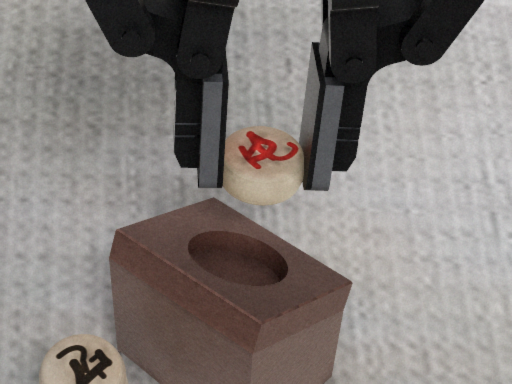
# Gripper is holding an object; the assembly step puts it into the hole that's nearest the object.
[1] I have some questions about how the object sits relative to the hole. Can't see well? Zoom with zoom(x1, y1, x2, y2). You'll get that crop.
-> zoom(130, 110, 340, 320)
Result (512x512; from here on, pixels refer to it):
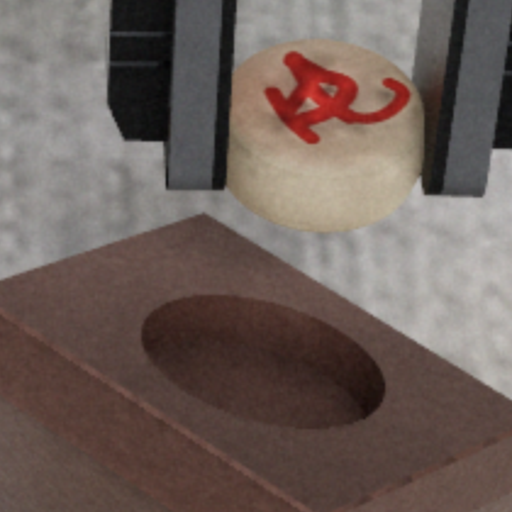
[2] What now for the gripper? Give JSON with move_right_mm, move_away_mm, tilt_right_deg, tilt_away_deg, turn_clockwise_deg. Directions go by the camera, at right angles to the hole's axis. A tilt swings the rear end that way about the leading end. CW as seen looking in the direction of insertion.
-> {"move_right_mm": 0.3, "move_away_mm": -2.9, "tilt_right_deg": 7, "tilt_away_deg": 18, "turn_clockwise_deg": 0}
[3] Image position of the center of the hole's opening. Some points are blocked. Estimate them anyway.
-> (263, 359)
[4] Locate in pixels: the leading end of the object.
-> (316, 169)
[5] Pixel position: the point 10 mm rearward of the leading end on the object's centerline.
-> (323, 107)
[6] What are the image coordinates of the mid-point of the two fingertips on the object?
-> (323, 102)
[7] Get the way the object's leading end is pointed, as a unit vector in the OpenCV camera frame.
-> [-0.08, 0.73, 0.68]
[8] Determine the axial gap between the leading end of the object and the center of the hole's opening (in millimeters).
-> 24.8 mm
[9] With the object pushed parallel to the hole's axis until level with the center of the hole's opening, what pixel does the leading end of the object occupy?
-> (264, 348)
